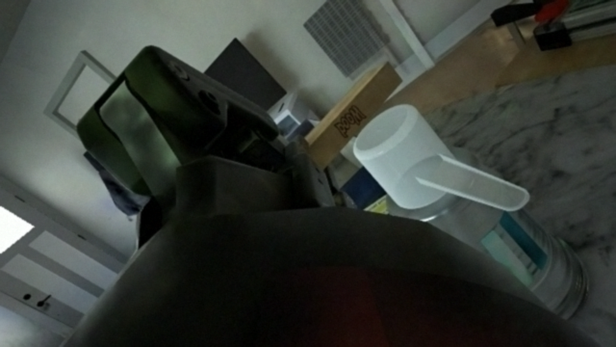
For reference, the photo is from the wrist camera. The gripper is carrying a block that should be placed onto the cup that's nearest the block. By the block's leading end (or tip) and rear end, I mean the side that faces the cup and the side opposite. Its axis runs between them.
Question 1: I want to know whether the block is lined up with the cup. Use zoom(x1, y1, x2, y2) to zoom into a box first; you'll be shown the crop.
zoom(300, 50, 480, 230)
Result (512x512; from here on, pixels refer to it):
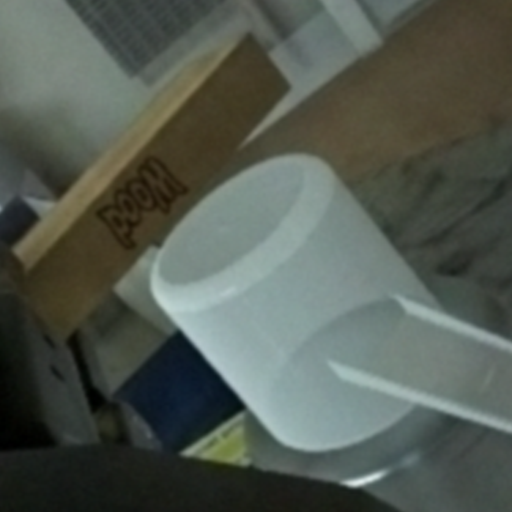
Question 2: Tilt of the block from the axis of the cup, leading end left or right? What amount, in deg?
0.3° right
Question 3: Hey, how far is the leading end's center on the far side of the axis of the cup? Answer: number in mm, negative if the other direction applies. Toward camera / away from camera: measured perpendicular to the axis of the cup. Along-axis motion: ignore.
-2.3
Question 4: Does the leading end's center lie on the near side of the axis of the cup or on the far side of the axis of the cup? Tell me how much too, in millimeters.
2.3 mm to the near side
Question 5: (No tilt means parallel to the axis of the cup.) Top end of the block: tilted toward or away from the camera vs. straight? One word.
away
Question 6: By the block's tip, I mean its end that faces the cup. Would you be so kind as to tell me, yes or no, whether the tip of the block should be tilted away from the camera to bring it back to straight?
Yes
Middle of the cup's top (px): (228, 221)
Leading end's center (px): (148, 222)
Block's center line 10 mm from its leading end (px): (116, 186)
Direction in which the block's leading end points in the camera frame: [0.68, 0.68, 0.28]
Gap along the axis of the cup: 12.3 mm
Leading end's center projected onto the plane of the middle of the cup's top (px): (184, 263)
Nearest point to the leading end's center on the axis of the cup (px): (192, 178)
